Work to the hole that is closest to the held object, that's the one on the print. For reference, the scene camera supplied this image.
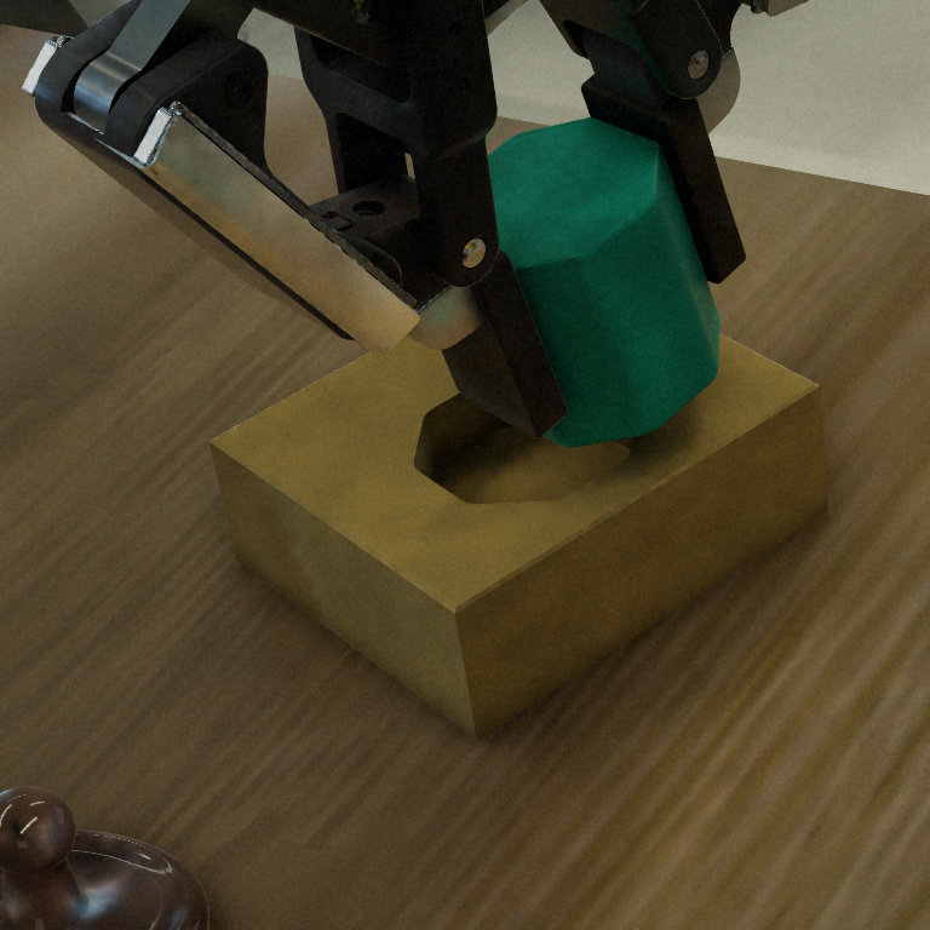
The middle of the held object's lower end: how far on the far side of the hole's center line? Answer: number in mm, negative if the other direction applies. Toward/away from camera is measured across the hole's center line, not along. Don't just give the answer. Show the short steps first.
Leading end at (615, 367), hole at (525, 434)
Gap along the axis ≈ 10.0 mm
Pushed straight in, it lands at (621, 414)
Its miss has a component of 7.6 px farther from the camera
Scale that way ≈ 3.32 px/mm
Offset = 7.6 / 3.32 = 2.3 mm
=> +2.3

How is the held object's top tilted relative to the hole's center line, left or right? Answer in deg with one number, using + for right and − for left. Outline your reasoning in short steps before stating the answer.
Leading end at (615, 367)
30 mm back along its center line: (566, 237)
If it were straight, that would be at (598, 219)
The difference has a component of 33.8 px left
At about 6.03 px/mm, that's 33.8 / 6.03 = 5.6 mm
Its top leans asin(5.6 / 30) = 11° that way, so its leading end points right
=> -11

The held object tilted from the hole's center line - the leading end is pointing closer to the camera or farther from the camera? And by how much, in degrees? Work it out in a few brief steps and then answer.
If it were straight, the held object would be seen about 56° from end-on
It's seen about 50° from end-on
Its top leans 56 - 50 = 6° closer to the camera, so its leading end points farther from the camera
=> 6° farther

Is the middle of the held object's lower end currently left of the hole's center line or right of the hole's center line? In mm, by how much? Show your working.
Leading end at (615, 367), hole at (525, 434)
Gap along the axis ≈ 10.0 mm
Pushed straight in, it lands at (621, 414)
Its miss has a component of 98.0 px right
Scale that way ≈ 5.71 px/mm
Offset = 98.0 / 5.71 = 17.2 mm
=> 17.2 mm right

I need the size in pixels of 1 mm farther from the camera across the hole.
3.3

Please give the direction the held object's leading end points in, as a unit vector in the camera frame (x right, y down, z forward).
[0.31, 0.70, 0.65]

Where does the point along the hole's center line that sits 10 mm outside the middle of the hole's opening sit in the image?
(518, 388)
